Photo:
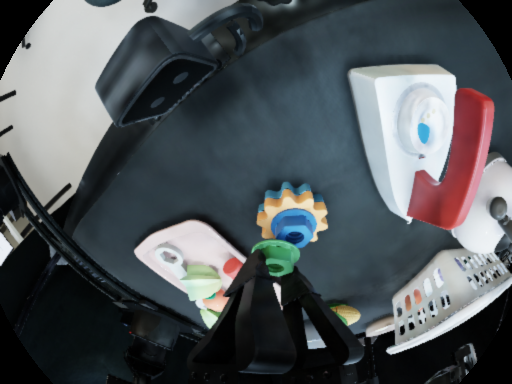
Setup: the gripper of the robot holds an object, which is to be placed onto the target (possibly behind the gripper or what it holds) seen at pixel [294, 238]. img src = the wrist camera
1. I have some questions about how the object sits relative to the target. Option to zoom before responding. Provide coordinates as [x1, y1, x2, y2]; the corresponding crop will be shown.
[200, 200, 320, 320]
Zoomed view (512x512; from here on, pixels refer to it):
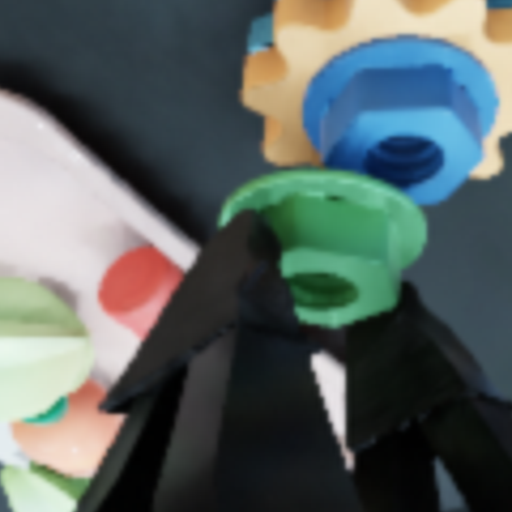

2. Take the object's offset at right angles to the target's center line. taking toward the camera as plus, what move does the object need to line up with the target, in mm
+9.3 mm

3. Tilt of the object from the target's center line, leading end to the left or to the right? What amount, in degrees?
right, 2.9°

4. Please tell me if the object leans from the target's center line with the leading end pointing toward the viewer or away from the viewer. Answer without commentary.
toward

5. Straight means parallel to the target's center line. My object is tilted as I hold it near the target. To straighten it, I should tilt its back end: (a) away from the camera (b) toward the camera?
b

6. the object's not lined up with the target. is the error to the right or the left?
to the left

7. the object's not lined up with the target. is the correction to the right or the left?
to the right
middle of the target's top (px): [404, 162]
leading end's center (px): [323, 226]
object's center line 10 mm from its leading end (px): [318, 278]
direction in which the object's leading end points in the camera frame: [0.13, -0.64, 0.76]
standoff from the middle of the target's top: 5.8 mm
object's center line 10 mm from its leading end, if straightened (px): [321, 276]
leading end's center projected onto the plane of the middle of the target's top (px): [323, 200]
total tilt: 4.9°
